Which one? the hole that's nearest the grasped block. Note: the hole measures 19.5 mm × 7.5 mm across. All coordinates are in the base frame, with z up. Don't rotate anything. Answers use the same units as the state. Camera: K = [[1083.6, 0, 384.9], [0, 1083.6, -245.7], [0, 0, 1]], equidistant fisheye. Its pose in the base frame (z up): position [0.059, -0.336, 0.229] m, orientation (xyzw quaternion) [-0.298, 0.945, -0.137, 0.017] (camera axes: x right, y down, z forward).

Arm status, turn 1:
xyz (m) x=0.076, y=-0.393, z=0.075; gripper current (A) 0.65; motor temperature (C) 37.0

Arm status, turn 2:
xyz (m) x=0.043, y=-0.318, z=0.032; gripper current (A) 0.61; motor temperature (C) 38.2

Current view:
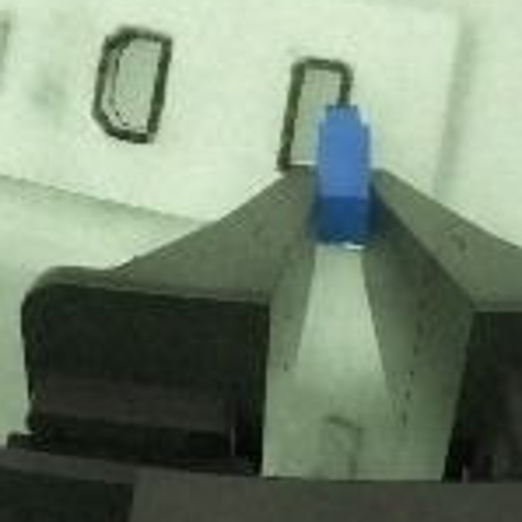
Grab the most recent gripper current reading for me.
0.61 A

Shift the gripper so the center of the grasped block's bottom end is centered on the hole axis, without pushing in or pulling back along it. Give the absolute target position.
x=0.050, y=-0.320, z=0.032

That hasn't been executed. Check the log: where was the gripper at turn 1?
x=0.076, y=-0.393, z=0.075
